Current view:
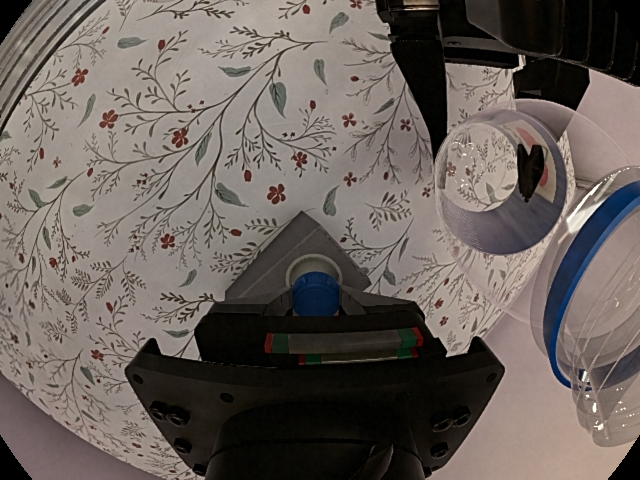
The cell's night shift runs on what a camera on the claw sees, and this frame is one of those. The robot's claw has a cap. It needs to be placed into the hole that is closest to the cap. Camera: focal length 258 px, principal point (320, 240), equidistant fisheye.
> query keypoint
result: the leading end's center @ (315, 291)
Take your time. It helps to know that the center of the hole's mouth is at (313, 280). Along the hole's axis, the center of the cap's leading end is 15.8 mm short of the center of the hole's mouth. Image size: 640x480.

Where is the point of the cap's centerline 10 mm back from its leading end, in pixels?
(315, 301)
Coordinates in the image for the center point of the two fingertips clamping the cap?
(315, 297)
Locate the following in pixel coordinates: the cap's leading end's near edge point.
(317, 271)
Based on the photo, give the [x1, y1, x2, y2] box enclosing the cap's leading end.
[291, 271, 339, 309]
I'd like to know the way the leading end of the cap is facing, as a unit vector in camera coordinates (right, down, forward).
[0.00, -0.42, 0.91]
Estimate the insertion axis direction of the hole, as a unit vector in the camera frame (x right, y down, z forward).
[0.01, -0.27, 0.96]
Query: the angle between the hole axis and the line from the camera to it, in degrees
25
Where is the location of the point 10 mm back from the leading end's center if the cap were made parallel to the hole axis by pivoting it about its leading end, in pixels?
(315, 299)
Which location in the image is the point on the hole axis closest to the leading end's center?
(313, 291)
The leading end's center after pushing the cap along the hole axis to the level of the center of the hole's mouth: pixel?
(316, 281)
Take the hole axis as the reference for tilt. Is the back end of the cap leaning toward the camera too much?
No
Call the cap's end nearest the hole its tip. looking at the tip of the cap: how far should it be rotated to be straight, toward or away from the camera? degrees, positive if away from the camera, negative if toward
+9°
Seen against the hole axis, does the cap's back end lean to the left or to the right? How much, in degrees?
1° right
